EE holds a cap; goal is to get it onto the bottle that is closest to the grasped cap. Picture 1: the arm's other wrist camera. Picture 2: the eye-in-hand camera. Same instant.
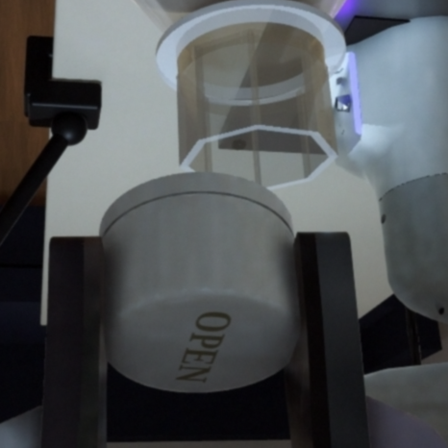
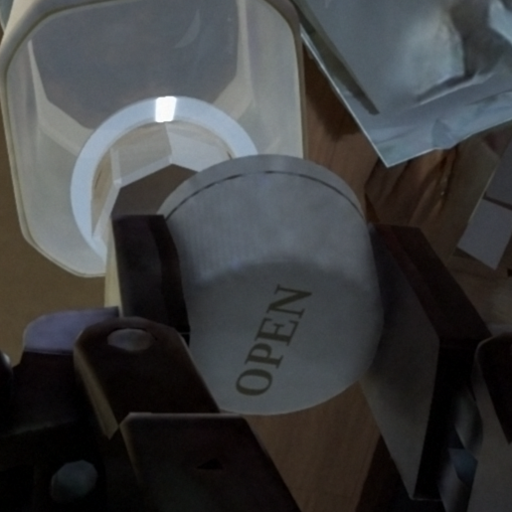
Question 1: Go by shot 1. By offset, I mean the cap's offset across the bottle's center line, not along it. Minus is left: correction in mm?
10.7 mm

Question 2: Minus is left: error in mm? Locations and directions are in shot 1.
-10.7 mm

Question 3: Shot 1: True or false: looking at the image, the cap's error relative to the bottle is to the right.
False

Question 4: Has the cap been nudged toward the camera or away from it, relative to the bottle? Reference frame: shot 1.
Away from it

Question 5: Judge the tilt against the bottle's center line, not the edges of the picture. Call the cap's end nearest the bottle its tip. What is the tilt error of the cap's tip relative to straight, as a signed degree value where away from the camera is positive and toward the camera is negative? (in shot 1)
+17°

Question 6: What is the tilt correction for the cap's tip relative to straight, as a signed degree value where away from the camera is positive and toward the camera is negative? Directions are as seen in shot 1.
-17°

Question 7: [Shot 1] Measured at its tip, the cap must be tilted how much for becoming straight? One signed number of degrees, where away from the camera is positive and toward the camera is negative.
-17°
